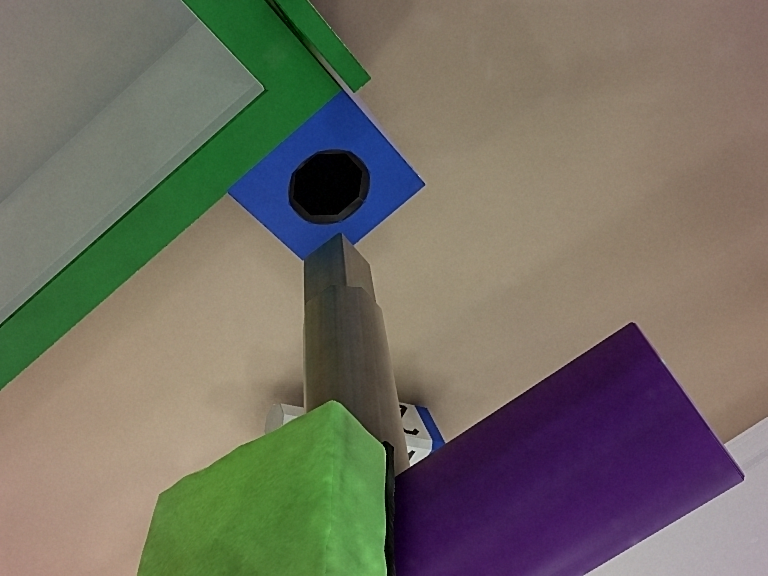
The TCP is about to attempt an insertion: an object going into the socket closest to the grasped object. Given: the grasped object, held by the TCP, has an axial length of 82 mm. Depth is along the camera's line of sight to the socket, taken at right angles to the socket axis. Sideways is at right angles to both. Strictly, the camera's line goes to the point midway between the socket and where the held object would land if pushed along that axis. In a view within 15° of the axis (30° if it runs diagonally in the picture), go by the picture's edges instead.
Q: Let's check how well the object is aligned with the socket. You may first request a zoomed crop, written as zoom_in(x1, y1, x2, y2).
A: zoom_in(150, 50, 490, 390)
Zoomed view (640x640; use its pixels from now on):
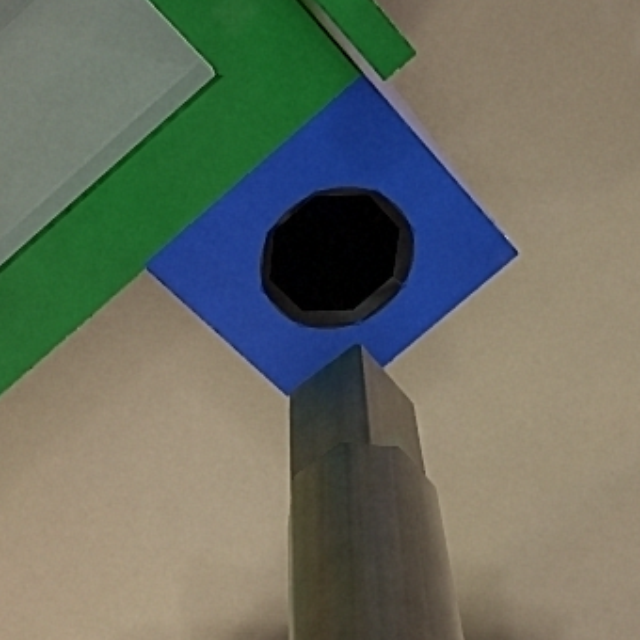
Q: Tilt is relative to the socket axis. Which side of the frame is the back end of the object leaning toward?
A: Left
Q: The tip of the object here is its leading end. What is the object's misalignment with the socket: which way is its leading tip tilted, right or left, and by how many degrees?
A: Right, 9 degrees
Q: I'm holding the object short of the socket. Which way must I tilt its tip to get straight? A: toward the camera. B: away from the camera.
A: A
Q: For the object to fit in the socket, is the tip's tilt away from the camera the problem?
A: Yes
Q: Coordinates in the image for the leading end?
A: (349, 385)
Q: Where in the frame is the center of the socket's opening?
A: (338, 259)
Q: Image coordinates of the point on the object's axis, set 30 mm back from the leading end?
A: (366, 562)
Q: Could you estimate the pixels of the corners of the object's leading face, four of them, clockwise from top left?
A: (294, 381), (356, 334), (405, 390), (343, 435)
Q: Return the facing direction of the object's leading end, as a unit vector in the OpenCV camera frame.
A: [-0.09, -0.46, 0.88]
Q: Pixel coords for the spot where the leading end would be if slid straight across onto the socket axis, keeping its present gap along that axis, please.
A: (403, 374)
